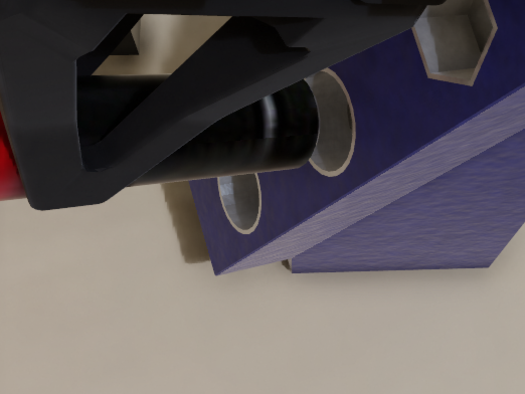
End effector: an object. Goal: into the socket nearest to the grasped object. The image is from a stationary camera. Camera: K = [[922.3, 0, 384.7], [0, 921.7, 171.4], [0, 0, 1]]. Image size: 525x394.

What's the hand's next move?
Tilt the object's back end 3° down in the image and 5° away from the camera, pivoting on its leading end. Shift the object 1 mm down in the image and 1 mm away from the camera. Then push it straight in.
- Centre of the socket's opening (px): (323, 121)
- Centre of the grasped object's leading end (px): (295, 119)
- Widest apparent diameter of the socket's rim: 101 px
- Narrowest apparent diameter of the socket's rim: 53 px
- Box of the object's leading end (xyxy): [268, 71, 324, 167]
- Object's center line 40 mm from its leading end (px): (132, 131)
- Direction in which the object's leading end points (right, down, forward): [0.76, -0.09, 0.64]
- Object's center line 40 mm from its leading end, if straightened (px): (126, 142)
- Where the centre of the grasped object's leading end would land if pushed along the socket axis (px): (325, 115)
